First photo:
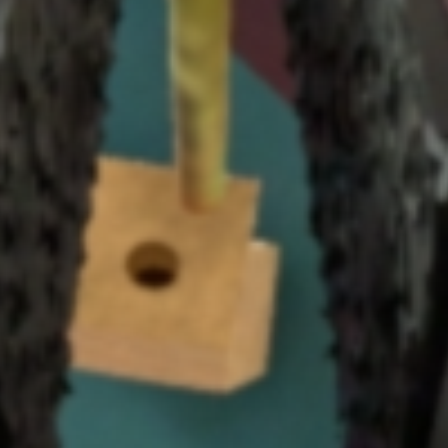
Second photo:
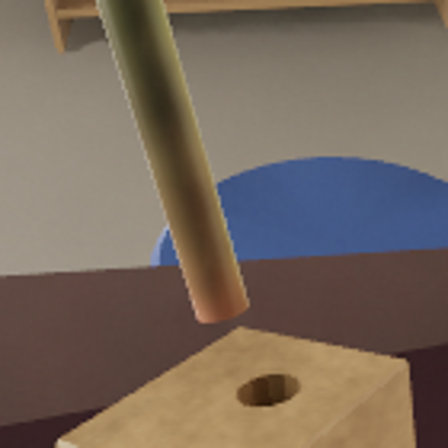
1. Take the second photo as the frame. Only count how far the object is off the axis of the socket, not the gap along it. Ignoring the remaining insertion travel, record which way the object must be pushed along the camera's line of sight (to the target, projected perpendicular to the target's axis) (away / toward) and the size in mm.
Toward, 9.9 mm

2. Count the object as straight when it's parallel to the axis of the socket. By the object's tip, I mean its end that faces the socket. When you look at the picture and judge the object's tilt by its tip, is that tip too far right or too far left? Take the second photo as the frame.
The tip is too far right.

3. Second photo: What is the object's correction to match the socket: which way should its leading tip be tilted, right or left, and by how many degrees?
Left, 4 degrees

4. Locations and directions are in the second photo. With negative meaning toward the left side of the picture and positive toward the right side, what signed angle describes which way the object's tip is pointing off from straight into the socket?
+4°

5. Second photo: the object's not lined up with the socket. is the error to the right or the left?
to the left

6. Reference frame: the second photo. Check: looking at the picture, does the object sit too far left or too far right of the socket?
Too far left

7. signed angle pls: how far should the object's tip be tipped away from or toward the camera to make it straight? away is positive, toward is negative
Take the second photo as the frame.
+3°

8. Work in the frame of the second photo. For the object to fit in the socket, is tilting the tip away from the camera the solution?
Yes

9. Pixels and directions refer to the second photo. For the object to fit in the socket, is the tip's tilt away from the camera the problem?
No
